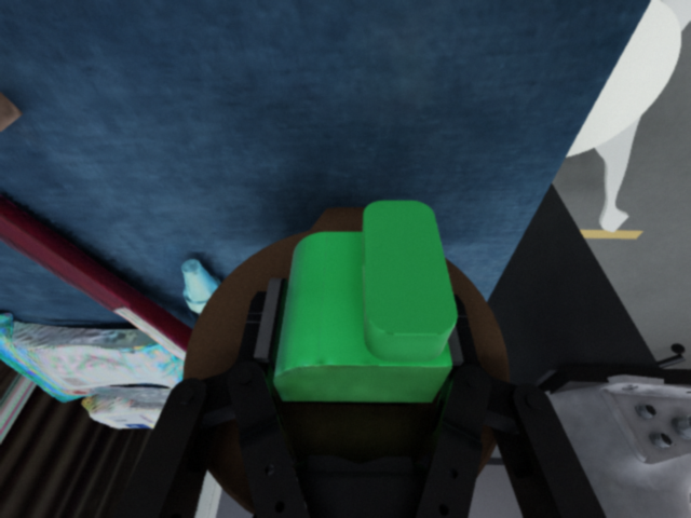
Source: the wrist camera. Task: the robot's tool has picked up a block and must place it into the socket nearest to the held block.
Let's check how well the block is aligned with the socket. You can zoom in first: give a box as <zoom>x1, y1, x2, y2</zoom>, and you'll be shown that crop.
<zoom>210, 170, 540, 500</zoom>
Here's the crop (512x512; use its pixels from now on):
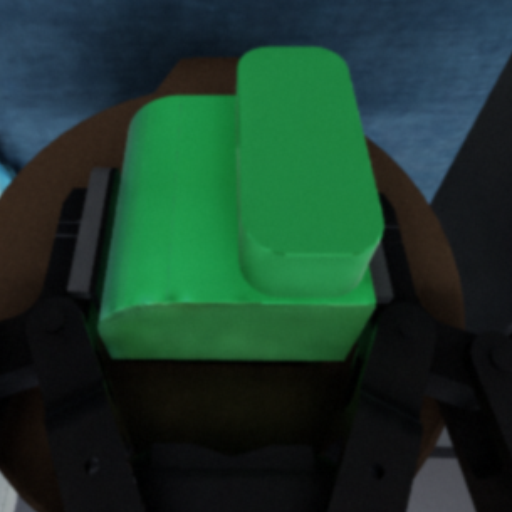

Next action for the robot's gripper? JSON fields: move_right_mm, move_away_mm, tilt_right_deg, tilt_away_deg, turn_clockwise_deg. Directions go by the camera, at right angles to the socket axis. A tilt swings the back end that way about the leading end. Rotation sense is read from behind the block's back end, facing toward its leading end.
{"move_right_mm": -5.4, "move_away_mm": 0.2, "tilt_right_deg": 0, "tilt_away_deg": -1, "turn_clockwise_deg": 1}

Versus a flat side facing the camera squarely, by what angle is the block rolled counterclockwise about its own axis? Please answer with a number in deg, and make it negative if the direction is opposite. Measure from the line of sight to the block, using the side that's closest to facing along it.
1
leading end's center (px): (226, 254)
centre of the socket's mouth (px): (208, 257)
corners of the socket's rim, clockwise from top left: (121, 172), (302, 175), (322, 367), (89, 361)
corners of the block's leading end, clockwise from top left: (136, 171), (316, 172), (344, 361), (111, 359)
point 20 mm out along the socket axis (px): (207, 223)
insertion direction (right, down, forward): [0.02, 0.64, 0.77]
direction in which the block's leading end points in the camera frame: [0.02, 0.65, 0.76]
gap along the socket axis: 0.0021 m
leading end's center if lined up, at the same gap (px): (208, 253)
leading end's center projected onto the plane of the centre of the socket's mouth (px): (226, 257)
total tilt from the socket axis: 1°
